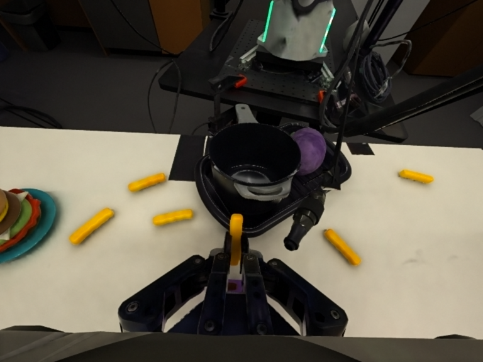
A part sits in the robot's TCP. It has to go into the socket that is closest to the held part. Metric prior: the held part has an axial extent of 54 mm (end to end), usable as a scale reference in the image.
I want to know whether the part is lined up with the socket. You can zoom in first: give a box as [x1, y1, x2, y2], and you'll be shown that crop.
[170, 210, 270, 310]
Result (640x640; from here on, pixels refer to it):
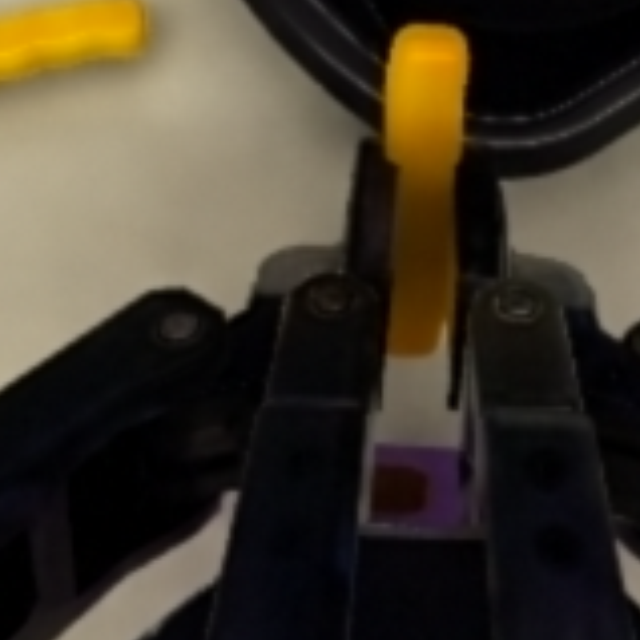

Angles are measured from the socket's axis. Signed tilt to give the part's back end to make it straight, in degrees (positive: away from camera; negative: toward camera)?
+12.1°

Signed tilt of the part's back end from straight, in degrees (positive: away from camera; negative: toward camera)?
-12.1°

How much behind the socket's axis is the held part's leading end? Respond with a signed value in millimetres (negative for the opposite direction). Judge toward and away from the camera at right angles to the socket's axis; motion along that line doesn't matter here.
4.7

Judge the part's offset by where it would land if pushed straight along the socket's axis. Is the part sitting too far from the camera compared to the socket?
Yes

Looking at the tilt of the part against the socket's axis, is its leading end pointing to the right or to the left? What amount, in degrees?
0.1° right
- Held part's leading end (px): [406, 344]
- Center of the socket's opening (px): [382, 487]
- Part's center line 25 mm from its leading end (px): [417, 202]
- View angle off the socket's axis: 62.4°
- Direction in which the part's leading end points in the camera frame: [-0.08, 0.98, 0.16]
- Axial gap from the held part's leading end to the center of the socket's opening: 20.7 mm
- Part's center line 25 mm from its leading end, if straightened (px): [418, 190]
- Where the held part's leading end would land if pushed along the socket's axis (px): [395, 473]
